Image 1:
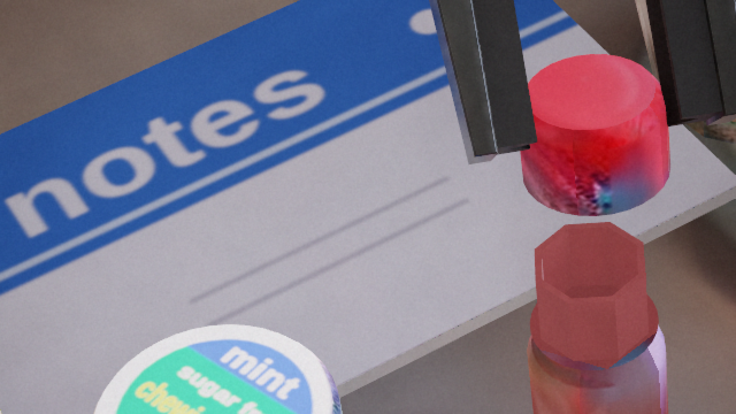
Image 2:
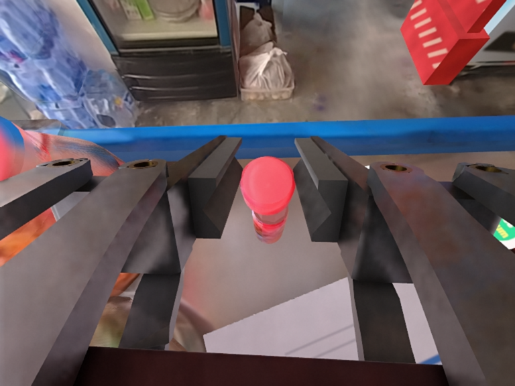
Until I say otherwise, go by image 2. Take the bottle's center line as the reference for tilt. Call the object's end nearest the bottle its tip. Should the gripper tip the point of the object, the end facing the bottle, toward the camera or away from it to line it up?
Toward the camera

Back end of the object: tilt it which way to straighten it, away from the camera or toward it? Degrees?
Away from the camera, 7°

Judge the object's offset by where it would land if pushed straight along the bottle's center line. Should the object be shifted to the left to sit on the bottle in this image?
No

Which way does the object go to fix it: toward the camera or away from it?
Away from the camera, 4.0 mm.

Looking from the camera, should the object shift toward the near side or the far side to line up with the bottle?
Far side
